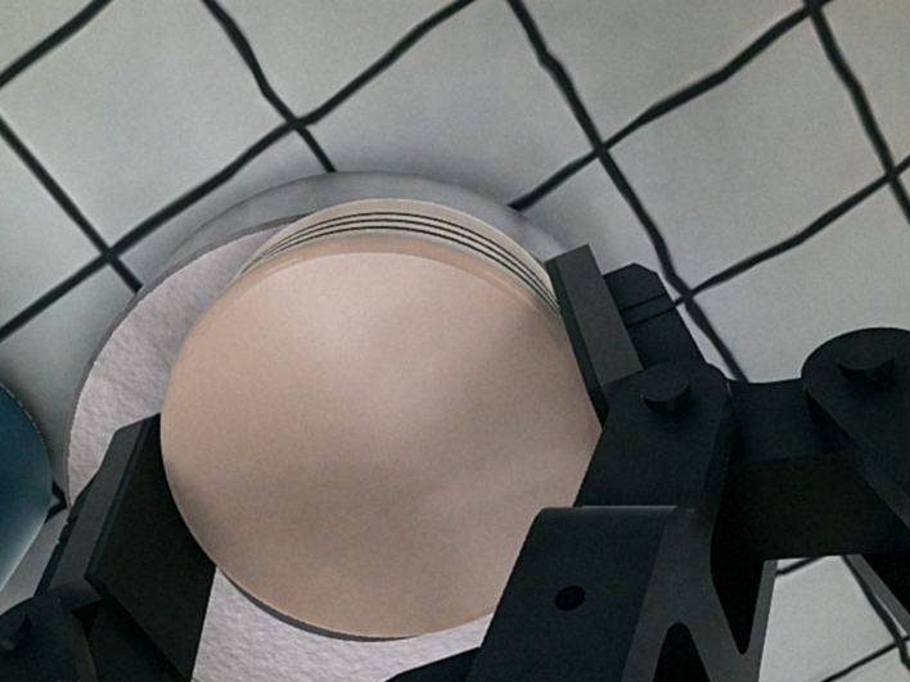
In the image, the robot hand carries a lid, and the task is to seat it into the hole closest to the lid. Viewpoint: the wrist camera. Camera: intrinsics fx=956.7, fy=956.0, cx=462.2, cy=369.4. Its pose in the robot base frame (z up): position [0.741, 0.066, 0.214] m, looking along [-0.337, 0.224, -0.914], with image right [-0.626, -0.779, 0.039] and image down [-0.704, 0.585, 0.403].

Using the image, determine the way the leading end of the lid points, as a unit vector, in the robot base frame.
[-0.07, 0.00, -1.00]
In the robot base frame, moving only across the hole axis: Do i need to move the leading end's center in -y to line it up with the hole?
No
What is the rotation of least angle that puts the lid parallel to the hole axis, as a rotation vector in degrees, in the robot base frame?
[0, -4, 0]
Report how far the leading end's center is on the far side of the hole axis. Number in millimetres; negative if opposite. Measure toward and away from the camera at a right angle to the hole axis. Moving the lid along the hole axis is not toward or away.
-31.8
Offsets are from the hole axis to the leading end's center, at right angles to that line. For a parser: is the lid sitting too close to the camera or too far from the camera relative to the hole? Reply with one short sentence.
It is too close to the camera.
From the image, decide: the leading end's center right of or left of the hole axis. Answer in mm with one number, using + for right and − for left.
2.9
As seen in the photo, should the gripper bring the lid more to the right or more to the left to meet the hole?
It should bring it more to the left.
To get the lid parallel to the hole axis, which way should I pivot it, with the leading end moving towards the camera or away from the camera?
Towards
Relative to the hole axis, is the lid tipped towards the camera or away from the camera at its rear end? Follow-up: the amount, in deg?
Towards, 3°
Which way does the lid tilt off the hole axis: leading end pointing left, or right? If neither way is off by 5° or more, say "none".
none
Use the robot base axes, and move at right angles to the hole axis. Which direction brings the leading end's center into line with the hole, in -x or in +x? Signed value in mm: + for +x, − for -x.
-20.5
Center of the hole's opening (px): (369, 503)
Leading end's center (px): (395, 386)
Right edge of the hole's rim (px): (540, 515)
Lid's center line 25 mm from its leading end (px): (382, 450)
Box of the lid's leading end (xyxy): [207, 198, 583, 549]
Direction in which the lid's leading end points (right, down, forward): [0.01, -0.36, 0.93]
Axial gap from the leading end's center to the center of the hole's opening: 13.8 mm
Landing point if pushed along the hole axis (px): (396, 354)
